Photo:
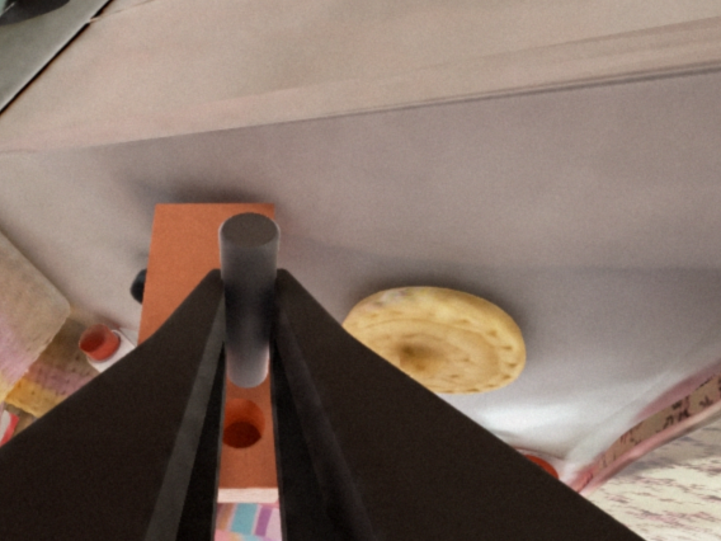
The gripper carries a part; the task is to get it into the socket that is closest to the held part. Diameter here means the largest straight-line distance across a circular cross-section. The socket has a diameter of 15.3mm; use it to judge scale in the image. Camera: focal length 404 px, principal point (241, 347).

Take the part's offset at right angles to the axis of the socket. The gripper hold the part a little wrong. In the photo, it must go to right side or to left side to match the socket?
Left side

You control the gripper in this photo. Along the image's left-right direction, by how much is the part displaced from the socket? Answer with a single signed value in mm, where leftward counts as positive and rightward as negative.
-2.3 mm

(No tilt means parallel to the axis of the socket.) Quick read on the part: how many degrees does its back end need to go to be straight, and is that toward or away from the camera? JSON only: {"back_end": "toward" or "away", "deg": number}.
{"back_end": "toward", "deg": 10}

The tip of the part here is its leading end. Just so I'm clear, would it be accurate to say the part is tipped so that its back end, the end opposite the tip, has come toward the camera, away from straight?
No

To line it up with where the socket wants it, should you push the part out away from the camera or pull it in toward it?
Pull in
